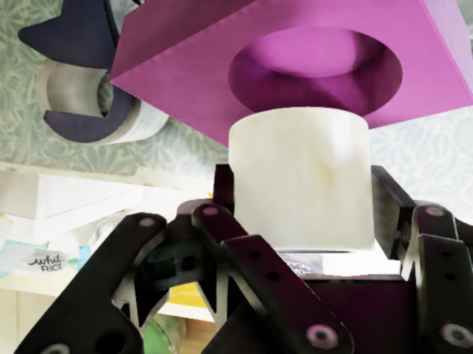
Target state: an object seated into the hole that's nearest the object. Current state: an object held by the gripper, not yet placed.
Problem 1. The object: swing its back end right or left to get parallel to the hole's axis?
left
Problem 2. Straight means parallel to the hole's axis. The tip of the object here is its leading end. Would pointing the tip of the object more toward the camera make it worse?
Yes
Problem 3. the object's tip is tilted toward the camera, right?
yes
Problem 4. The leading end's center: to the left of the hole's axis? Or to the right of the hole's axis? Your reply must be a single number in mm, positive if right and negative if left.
-5
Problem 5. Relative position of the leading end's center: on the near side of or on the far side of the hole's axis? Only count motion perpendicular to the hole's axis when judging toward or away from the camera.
far side
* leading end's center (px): (297, 130)
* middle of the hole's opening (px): (311, 85)
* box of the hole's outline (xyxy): [227, 26, 402, 125]
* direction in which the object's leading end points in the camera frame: [0.01, -0.98, 0.21]
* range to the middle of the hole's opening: 15.1 cm
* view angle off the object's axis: 71.6°
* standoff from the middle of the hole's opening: 4 mm
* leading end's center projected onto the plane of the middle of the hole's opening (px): (297, 121)
